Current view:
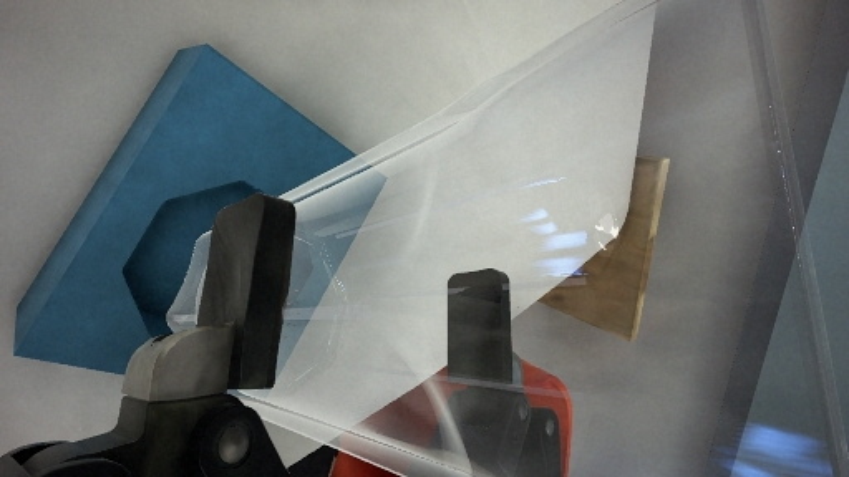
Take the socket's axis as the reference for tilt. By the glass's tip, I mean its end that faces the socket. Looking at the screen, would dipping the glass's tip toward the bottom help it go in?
No
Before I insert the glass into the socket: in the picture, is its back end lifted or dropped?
Lifted
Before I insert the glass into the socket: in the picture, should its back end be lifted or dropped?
Dropped
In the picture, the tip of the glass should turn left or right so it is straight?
right
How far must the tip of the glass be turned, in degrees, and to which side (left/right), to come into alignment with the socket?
13.1 degrees, right
